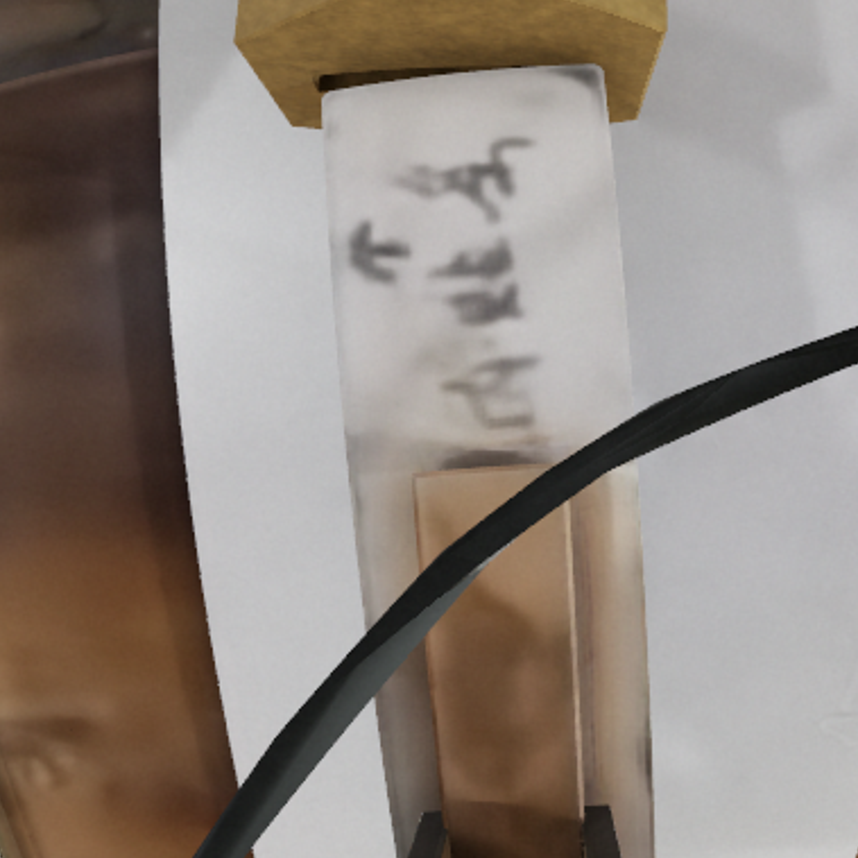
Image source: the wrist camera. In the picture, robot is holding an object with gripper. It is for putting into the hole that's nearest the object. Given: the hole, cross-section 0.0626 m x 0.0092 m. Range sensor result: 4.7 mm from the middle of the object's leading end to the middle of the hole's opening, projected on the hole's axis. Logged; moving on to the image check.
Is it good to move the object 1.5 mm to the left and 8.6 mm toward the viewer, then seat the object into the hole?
No. That move goes the wrong way. Swing the object's rear end 5 deg to the left, pivoting on its leading end. Shift the object 1.5 mm to the left and 8.6 mm away from the viewer. Then push it straight in.
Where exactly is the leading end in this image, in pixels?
[461, 76]
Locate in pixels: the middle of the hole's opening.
[454, 75]
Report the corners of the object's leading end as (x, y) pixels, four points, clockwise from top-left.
[322, 90], [602, 63], [600, 74], [328, 99]
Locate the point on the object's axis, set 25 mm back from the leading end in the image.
[468, 176]
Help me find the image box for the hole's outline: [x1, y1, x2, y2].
[309, 68, 600, 92]
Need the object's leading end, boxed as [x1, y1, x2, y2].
[322, 63, 602, 99]
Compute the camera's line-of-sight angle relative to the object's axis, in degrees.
63 deg
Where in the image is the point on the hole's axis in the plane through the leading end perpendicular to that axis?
[454, 92]
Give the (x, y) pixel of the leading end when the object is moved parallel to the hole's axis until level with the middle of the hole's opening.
[462, 59]
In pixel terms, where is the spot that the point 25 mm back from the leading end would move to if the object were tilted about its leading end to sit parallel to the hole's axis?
[458, 177]
